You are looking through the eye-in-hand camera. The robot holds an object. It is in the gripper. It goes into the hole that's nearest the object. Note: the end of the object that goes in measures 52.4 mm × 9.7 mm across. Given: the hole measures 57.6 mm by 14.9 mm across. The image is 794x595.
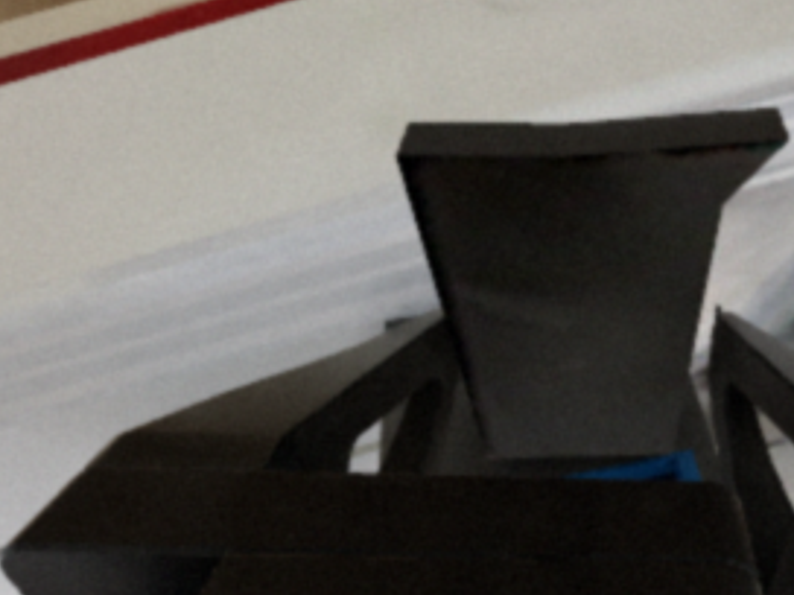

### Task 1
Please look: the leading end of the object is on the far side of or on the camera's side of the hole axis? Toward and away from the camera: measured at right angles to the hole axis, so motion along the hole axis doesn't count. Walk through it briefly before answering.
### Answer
Leading end at [580, 440], hole at [584, 502]
Gap along the axis ≈ 7.8 mm
Pushed straight in, it lands at [582, 452]
Its miss has a component of 49.7 px away from the camera
Scale that way ≈ 3.36 px/mm
Offset = 49.7 / 3.36 = 14.8 mm
So: far side
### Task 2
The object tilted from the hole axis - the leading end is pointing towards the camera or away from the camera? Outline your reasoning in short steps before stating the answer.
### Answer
If it were straight, the object would be seen about 25° from end-on
It's seen about 30° from end-on
Its tail end leans 30 - 25 = 5° away from the camera, so its leading end points towards the camera
So: towards
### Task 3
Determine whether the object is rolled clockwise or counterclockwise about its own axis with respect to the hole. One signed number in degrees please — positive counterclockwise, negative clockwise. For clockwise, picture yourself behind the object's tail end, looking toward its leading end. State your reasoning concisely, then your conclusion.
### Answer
Across its leading end, its midline runs from [489, 443] to [671, 438]
Matched to the hole, that would run from [488, 459] to [668, 423]
So it's rolled about 11° clockwise
So: -11
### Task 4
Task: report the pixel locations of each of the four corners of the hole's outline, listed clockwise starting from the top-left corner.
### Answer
[479, 498], [677, 456], [691, 506], [483, 552]
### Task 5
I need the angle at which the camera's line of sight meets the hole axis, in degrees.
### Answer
20 degrees
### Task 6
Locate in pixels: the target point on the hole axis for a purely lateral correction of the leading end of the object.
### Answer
[582, 492]
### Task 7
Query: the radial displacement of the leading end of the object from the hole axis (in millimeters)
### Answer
14.9 mm
